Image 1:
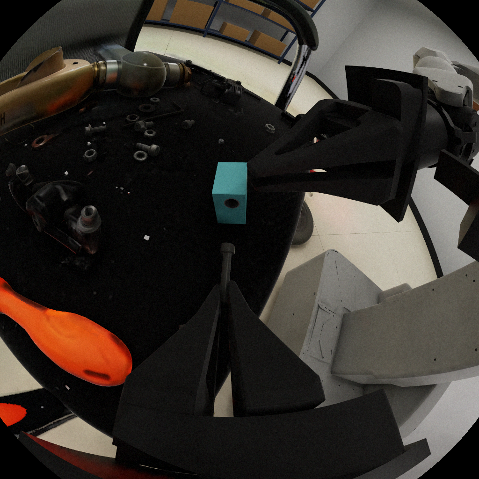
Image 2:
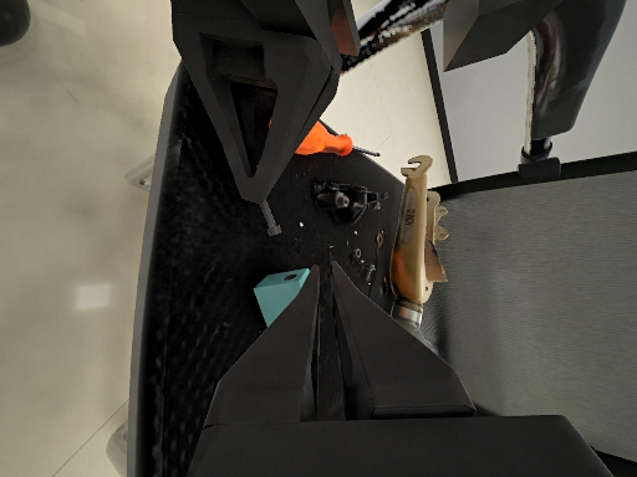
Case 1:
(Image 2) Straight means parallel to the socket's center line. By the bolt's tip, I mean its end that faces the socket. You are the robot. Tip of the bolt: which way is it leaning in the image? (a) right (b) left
a
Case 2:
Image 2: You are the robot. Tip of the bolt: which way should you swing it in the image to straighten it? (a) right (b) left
b
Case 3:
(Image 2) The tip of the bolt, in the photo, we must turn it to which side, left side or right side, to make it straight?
left
